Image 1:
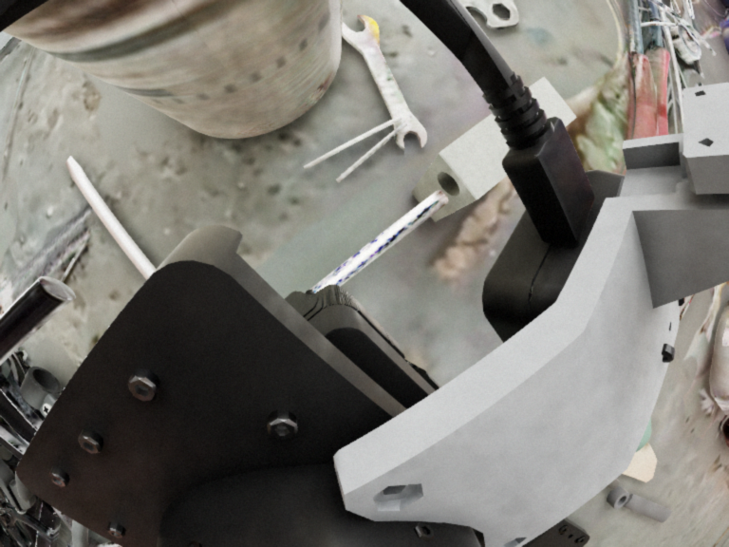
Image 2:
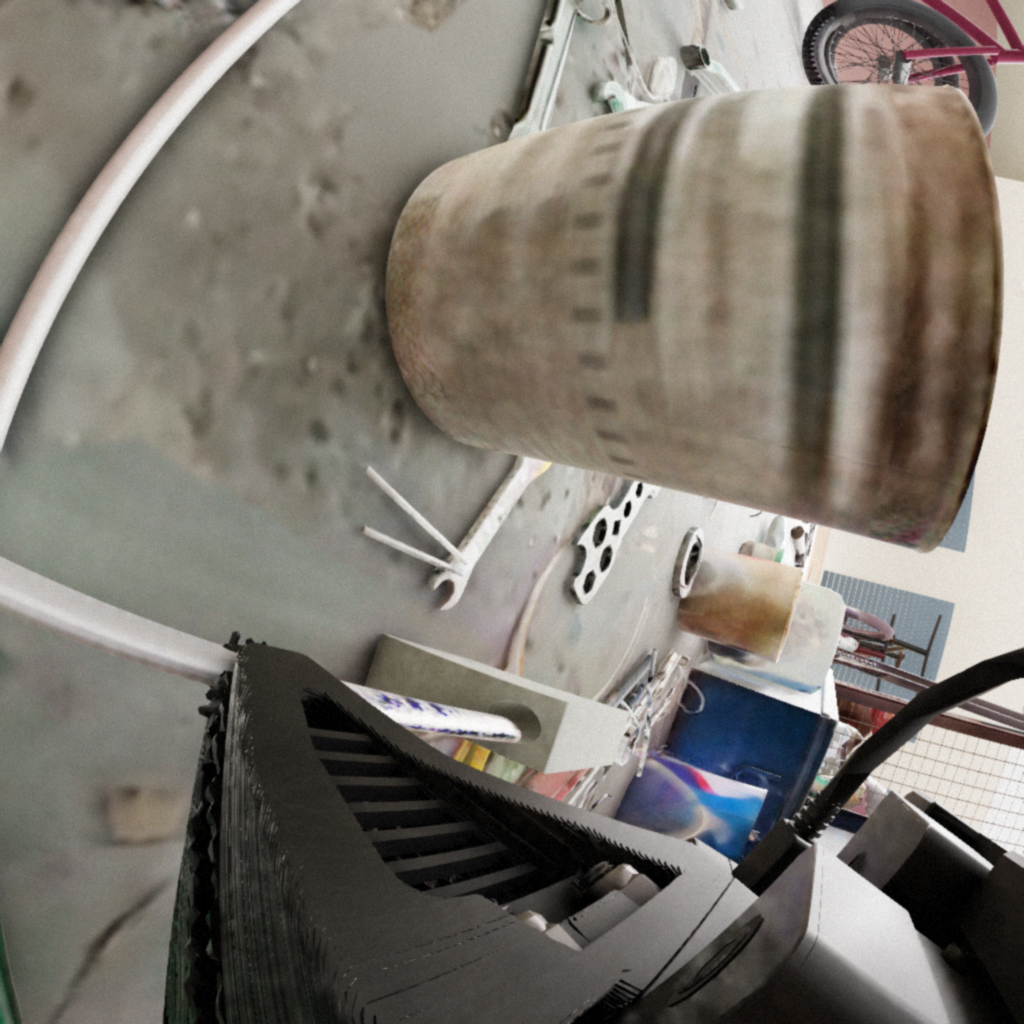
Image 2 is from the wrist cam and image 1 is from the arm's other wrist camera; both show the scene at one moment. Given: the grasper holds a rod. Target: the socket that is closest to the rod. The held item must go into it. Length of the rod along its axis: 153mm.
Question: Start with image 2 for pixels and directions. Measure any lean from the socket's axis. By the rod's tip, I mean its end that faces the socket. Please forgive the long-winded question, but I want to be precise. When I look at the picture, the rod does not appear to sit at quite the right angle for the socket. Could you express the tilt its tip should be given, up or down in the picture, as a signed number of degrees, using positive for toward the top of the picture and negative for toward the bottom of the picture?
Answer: +2.5°
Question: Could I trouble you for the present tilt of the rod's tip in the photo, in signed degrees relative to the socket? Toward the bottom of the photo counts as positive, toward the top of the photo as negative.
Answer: +2.5°
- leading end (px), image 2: (504, 729)
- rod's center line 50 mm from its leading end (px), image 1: (340, 275)
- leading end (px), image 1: (443, 196)
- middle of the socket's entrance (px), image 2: (513, 721)
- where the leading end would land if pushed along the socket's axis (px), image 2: (512, 729)
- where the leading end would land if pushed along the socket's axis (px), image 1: (452, 188)
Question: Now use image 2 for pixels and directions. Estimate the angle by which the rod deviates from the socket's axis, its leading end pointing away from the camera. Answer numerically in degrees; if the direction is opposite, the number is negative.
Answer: -5.4
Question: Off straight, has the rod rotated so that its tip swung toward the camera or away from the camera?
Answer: Toward the camera
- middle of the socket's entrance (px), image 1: (448, 184)
